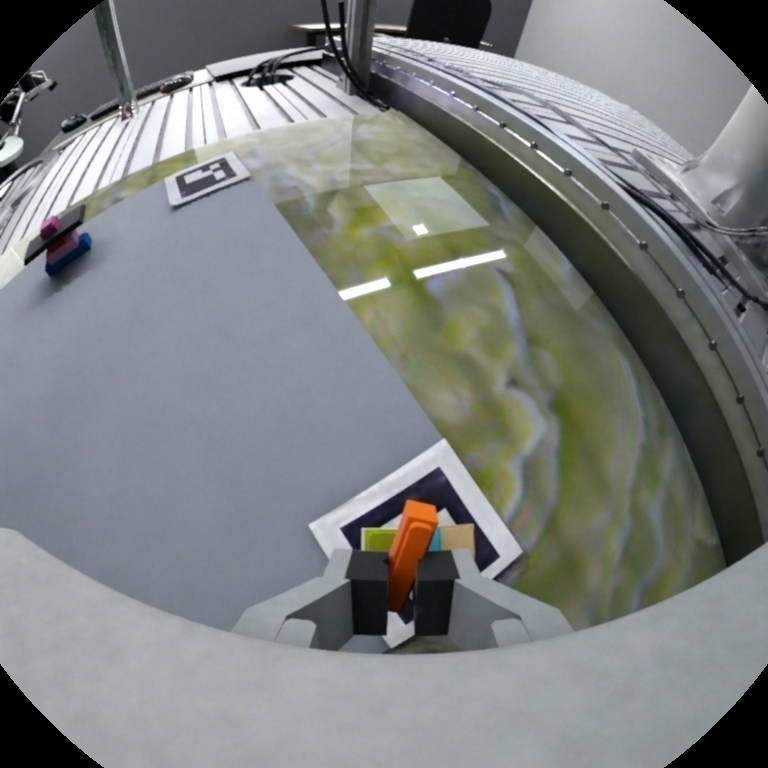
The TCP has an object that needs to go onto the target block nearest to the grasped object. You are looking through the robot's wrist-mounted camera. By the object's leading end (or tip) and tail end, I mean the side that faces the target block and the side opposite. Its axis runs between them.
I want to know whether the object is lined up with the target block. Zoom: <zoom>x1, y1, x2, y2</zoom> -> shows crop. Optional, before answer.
<zoom>330, 490, 490, 650</zoom>
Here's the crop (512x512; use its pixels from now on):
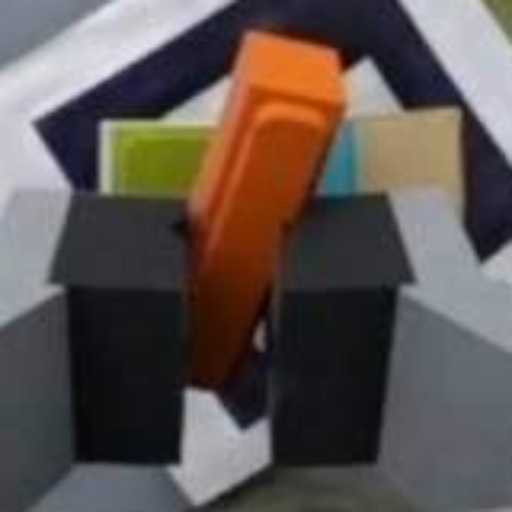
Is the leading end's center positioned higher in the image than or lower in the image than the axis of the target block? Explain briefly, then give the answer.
Leading end at [238, 192], target block at [190, 199]
Gap along the axis ≈ 16.5 mm
Pushed straight on, it lands at [211, 179]
Its miss has a component of 19.4 px toward the top of the picture
Scale that way ≈ 9.29 px/mm
Offset = 19.4 / 9.29 = 2.1 mm
Final answer: Higher
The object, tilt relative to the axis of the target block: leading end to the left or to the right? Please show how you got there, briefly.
Leading end at [238, 192]
10 mm back along its center line: [240, 257]
If it were straight, that would be at [259, 201]
The difference has a component of 16.7 px to the left
At about 12.42 px/mm, that's 16.7 / 12.42 = 1.3 mm
Its tail end leans asin(1.3 / 10) = 7° that way, so its leading end points to the right
Final answer: Right
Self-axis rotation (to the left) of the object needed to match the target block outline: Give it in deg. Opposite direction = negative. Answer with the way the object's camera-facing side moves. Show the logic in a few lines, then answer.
Across its leading end, its midline runs from [195, 182] to [280, 201]
Matched to the target block, that would run from [194, 191] to [282, 192]
So it's rolled about 14° to the right
Final answer: 14
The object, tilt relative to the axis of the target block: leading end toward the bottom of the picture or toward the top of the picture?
Up
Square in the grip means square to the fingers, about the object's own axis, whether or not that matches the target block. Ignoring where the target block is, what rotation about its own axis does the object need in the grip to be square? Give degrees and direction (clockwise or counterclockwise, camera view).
15° counterclockwise
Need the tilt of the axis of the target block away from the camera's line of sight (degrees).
9
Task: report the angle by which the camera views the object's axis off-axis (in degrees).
34
